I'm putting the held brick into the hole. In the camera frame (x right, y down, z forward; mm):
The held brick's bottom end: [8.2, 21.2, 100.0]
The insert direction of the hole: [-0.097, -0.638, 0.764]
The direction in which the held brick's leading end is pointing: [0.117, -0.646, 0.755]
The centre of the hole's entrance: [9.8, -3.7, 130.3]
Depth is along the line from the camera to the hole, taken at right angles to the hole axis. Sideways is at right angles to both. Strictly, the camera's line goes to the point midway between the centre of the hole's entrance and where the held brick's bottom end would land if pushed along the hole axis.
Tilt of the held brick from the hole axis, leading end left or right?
right
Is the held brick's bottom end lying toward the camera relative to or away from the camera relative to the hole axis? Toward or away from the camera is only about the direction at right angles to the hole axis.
toward
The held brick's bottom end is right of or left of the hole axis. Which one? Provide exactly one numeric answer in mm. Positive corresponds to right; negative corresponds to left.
-5.3
